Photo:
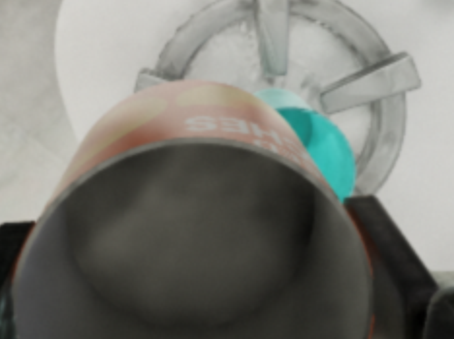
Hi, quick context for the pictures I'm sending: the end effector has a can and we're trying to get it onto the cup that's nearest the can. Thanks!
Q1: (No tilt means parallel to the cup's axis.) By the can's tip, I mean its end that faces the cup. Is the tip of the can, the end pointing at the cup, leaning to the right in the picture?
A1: No

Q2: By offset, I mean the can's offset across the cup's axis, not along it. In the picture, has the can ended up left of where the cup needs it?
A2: Yes

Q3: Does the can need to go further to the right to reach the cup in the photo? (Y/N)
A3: Y

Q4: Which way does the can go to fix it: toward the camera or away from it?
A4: Away from the camera, 16 mm.
